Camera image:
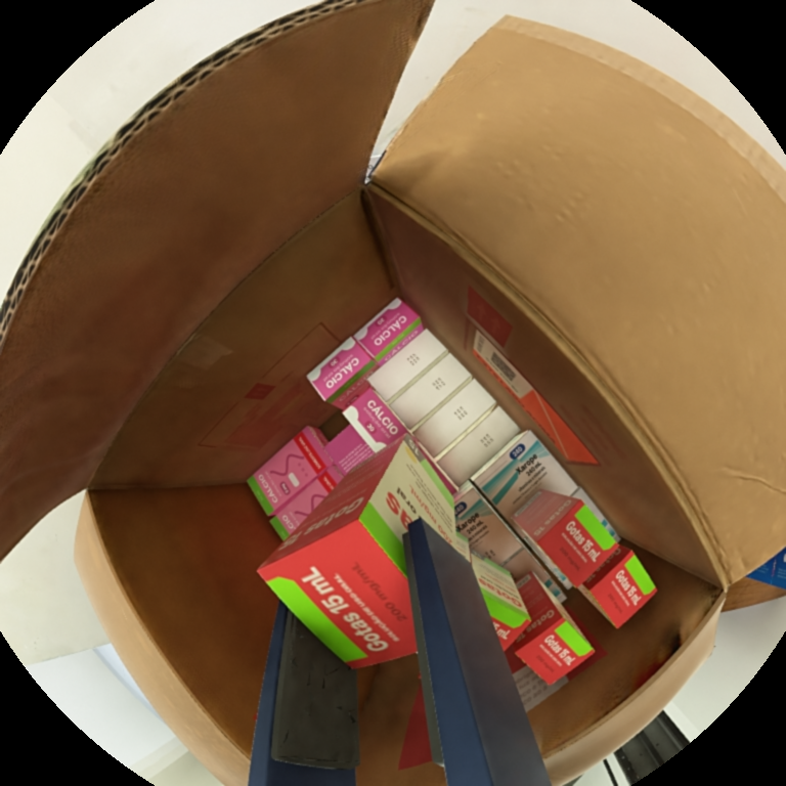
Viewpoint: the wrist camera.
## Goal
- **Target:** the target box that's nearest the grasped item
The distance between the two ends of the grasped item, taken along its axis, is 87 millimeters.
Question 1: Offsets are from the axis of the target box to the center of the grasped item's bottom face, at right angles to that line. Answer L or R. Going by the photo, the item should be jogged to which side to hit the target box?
L

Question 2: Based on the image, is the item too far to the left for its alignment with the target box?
No

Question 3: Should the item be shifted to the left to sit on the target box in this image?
Yes

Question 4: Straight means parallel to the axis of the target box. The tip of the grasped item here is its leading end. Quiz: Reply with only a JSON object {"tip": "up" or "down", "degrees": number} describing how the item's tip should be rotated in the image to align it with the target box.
{"tip": "down", "degrees": 17}

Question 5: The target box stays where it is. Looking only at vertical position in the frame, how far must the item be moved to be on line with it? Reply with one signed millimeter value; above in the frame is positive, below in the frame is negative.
-3.0 mm

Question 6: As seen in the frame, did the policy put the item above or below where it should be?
Above

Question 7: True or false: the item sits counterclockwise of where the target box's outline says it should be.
False.

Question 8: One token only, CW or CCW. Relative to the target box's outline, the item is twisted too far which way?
CW

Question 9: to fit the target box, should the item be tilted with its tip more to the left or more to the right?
right
